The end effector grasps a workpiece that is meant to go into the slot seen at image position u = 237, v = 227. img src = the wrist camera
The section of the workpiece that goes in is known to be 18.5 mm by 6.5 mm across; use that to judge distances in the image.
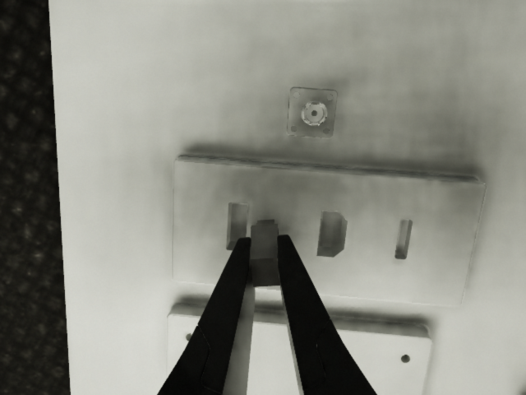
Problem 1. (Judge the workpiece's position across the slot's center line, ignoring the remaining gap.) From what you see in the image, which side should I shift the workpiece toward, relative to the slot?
The left

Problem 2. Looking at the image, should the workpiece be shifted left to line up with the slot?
Yes

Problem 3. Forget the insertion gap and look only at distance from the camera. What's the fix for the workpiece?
Move it toward the camera.

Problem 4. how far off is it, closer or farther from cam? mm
farther, 2.3 mm

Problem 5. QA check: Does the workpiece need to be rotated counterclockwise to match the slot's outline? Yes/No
No
